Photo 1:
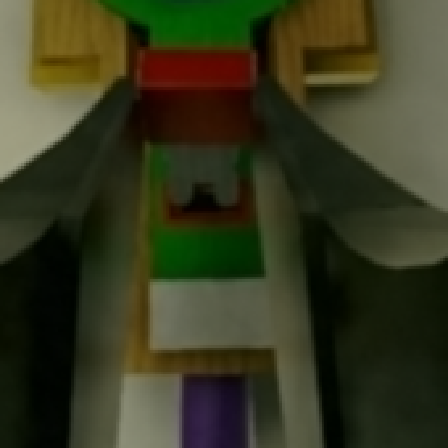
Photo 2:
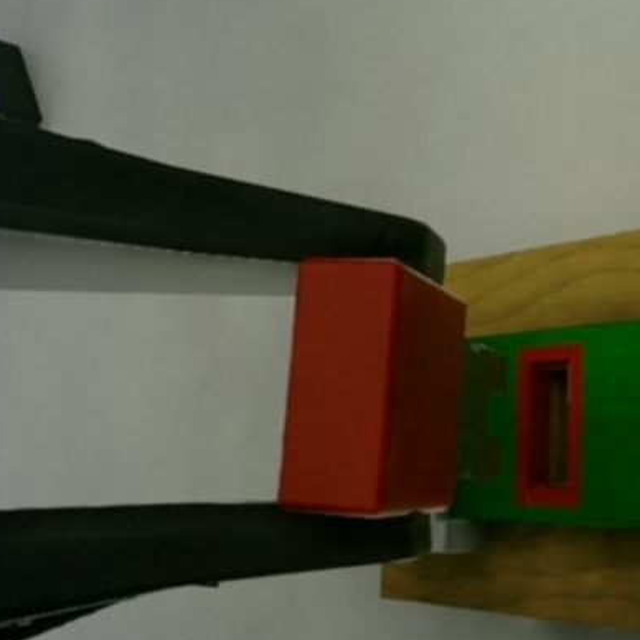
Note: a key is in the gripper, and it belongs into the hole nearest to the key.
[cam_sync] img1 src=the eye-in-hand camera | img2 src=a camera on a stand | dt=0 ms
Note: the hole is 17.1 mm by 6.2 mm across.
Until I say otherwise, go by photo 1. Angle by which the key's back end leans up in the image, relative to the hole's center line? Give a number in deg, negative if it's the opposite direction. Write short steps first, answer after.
Leading end at [204, 200]
50 mm back along its center line: [196, 72]
If it were straight, that would be at [195, 197]
The difference has a component of 128.2 px up in the image
At about 5.6 px/mm, that's 128.2 / 5.6 = 22.9 mm
Its back end leans asin(22.9 / 50) = 27° that way, so its leading end points down in the image
Answer: +27

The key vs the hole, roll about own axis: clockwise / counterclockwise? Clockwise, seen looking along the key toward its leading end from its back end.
clockwise

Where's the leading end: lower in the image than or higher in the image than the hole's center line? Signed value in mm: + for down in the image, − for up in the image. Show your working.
Leading end at [204, 200], hole at [205, 201]
Gap along the axis ≈ 12.1 mm
Pushed straight in, it lands at [205, 200]
Its miss has a component of 1.3 px up in the image
Scale that way ≈ 4.11 px/mm
Offset = 1.3 / 4.11 = 0.3 mm
Answer: -0.3
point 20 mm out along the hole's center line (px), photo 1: [203, 201]
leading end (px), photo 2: [493, 418]
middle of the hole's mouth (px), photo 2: [548, 424]
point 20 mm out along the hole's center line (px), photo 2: [450, 415]
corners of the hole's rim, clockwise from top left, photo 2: [531, 365], [566, 362], [565, 486], [529, 485]
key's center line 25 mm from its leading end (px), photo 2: [435, 405]
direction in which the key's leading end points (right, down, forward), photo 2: [0.24, 0.14, 0.96]
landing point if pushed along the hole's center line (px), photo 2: [549, 423]

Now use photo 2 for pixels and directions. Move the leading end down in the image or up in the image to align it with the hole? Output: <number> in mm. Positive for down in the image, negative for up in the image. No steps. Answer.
+0.1
